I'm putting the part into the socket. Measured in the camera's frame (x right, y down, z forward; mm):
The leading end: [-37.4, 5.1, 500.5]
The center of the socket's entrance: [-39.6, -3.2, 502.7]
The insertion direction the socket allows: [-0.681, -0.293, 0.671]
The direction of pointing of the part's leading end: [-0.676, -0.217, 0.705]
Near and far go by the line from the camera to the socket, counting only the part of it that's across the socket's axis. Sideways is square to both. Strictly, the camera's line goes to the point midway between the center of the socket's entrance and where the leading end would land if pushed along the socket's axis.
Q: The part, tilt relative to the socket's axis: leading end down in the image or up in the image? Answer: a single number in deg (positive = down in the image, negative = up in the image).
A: +4
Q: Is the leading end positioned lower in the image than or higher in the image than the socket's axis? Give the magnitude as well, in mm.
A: lower, 6.7 mm
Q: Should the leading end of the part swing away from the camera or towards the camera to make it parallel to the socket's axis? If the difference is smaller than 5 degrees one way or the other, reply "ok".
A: ok
